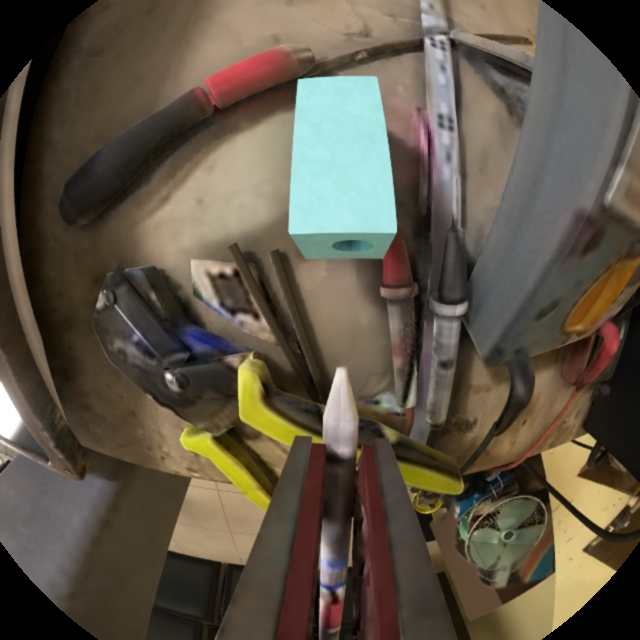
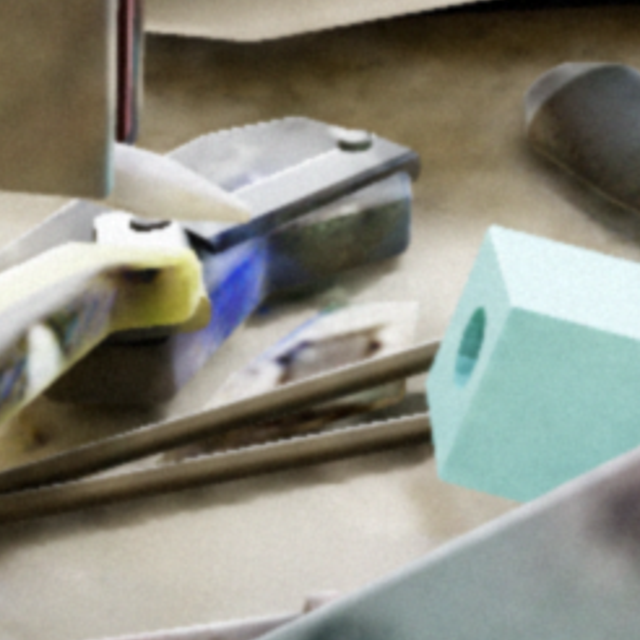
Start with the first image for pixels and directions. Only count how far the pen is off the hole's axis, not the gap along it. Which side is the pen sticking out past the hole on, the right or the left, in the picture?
left
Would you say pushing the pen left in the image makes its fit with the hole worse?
Yes
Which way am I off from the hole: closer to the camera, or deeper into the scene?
Closer to the camera.
